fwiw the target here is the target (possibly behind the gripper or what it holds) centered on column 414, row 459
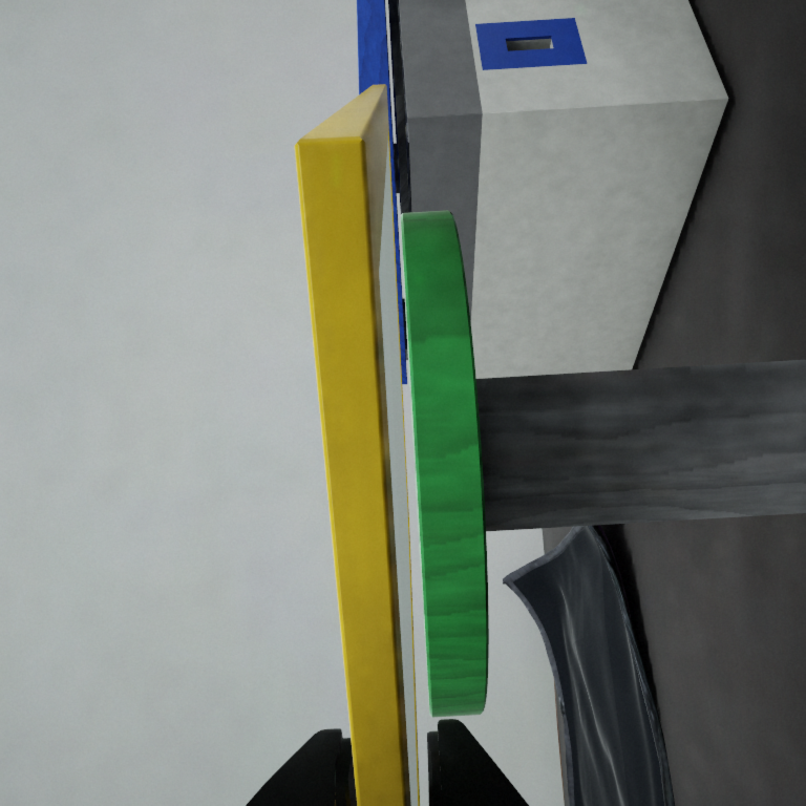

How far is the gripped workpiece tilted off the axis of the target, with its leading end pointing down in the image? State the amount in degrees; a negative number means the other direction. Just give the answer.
1
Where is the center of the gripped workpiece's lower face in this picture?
[403, 468]
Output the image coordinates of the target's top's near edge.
[415, 457]
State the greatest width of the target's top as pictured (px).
505 px
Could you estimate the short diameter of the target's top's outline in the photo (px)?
6 px
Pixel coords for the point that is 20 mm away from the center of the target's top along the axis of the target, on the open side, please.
[281, 467]
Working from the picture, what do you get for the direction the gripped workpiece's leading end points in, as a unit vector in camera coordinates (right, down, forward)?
[1.00, -0.05, -0.01]
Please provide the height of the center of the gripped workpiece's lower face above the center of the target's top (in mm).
2 mm
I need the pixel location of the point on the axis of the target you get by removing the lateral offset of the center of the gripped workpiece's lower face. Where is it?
[402, 460]
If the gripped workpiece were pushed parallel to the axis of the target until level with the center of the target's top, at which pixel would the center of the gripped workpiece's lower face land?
[414, 467]
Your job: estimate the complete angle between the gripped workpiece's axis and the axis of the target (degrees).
1 deg
